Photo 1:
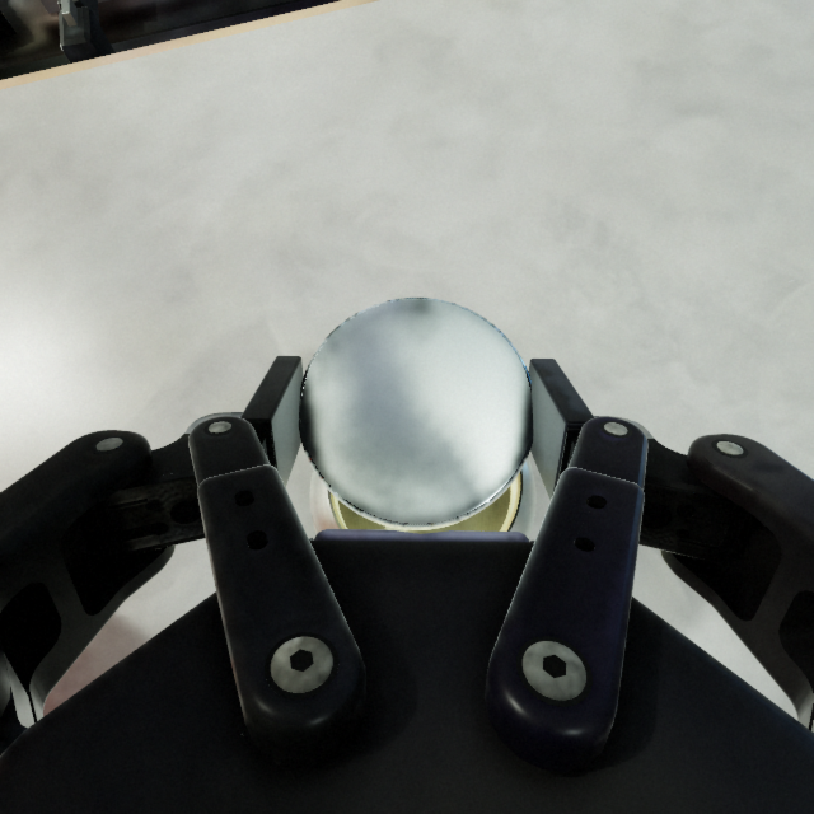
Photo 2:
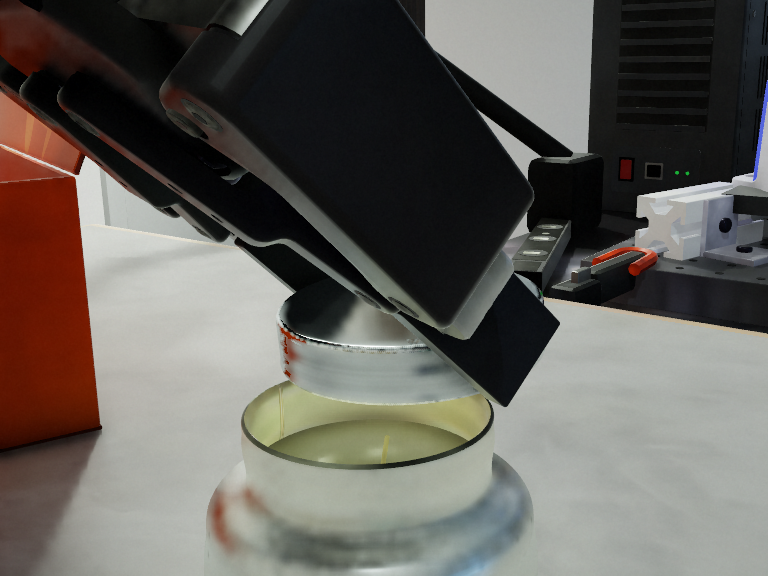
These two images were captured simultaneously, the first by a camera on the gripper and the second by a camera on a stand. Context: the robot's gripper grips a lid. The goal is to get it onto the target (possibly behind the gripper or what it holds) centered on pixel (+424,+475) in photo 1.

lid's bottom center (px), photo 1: (416, 416)
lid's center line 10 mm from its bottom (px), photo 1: (416, 407)
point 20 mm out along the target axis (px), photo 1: (426, 460)
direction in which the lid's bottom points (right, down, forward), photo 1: [0.00, 0.25, 0.97]
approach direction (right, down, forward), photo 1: [0.00, 0.33, 0.95]
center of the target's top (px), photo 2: (367, 410)
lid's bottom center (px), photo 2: (412, 349)
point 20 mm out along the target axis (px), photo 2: (365, 329)
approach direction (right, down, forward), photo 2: [0.02, 0.97, 0.26]
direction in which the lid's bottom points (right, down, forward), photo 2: [0.08, 0.95, 0.30]
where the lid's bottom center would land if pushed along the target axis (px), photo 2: (412, 392)
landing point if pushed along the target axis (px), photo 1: (415, 427)
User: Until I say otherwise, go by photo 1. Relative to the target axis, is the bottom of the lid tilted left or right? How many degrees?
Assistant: 0°
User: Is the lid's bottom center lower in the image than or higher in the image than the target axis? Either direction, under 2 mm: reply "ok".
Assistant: higher
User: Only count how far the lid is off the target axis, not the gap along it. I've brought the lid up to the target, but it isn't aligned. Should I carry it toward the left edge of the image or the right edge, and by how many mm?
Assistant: The right edge, 3 mm
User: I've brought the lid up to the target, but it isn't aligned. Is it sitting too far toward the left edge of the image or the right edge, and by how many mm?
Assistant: The left edge, 3 mm
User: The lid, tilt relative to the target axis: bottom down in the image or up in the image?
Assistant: up
